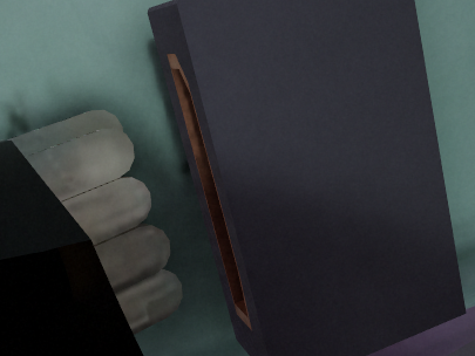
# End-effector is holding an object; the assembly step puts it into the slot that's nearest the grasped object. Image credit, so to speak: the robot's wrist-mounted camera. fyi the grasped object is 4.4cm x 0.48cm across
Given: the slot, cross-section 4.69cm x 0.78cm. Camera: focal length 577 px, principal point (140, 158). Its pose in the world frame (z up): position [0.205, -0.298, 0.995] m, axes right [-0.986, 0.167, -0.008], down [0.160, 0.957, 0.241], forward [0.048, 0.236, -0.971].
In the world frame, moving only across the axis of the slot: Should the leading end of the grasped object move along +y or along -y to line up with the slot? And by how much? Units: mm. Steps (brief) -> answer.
Move down in the image ≈ 2.0 mm, along [-0.18, 0.93, 0.31]
Move farther from the camera ≈ -15.4 mm, along [0.19, 0.35, -0.92]
y: 2.0 × 0.93 + -15.4 × 0.35 = -3.5 mm
So: -y, 3.5 mm
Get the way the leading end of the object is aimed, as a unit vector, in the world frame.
[-0.90, -0.10, -0.44]
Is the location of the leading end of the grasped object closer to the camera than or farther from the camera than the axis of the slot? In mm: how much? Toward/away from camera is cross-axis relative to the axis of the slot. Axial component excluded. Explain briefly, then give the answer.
Leading end at (153, 206), slot at (211, 196)
Gap along the axis ≈ 8.1 mm
Pushed straight in, it lands at (189, 193)
Its miss has a component of 19.3 px farther from the camera
Scale that way ≈ 1.26 px/mm
Offset = 19.3 / 1.26 = 15.3 mm
So: Farther, 15.3 mm
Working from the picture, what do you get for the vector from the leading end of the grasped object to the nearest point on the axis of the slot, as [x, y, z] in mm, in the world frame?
[-3.3, -3.5, 14.8]
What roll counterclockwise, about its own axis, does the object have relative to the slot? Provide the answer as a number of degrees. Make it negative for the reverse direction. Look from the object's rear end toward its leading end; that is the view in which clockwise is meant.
7
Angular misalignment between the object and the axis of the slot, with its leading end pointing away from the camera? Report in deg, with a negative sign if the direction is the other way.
11
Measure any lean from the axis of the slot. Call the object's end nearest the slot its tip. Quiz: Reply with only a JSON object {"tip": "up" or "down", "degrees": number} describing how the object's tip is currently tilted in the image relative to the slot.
{"tip": "up", "degrees": 4}
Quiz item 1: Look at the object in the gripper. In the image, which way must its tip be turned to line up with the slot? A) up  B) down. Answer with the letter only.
B
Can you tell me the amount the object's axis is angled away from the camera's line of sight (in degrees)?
70°
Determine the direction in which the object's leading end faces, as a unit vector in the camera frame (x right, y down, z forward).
[0.87, -0.34, 0.36]
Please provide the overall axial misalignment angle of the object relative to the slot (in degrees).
12°
